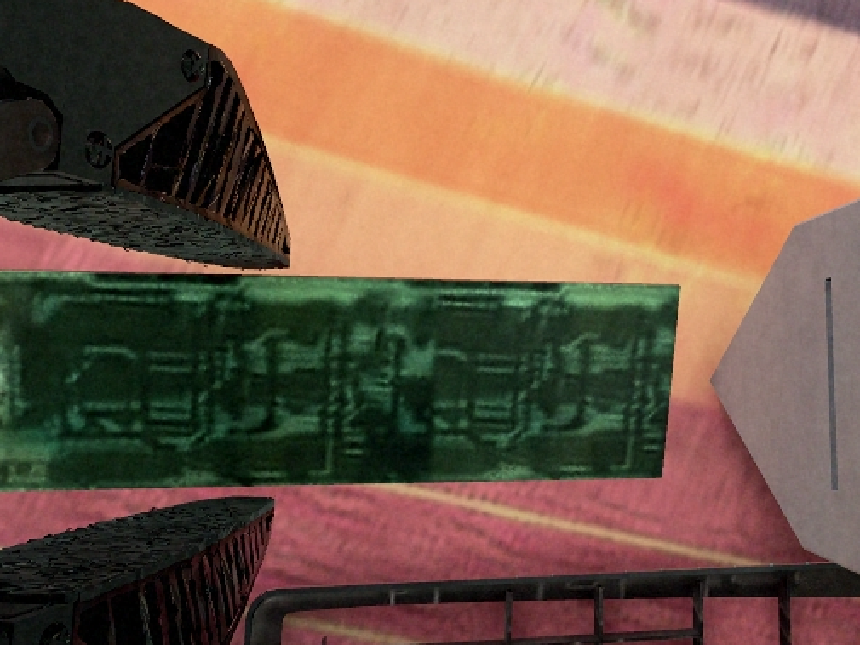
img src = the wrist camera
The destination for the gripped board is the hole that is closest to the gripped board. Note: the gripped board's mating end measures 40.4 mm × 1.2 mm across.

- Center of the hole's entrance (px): (831, 383)
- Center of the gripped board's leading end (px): (671, 382)
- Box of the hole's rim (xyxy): [824, 277, 838, 493]
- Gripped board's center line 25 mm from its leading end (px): (545, 382)
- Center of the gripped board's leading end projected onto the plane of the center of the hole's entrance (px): (826, 381)
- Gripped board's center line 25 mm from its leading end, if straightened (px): (544, 383)
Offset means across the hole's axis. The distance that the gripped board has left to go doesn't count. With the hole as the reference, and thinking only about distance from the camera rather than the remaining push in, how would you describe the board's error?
Further from the camera than the target
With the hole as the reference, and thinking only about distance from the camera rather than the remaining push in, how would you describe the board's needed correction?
Closer to the camera
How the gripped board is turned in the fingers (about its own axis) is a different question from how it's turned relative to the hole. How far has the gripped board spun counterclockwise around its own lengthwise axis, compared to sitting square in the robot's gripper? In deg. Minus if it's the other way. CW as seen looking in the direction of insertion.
-21
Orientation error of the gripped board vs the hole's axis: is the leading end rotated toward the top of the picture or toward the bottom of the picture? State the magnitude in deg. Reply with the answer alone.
0°
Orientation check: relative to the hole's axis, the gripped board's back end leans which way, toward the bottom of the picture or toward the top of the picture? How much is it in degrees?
0°
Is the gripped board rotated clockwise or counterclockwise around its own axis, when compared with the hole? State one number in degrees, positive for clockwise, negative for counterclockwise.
22
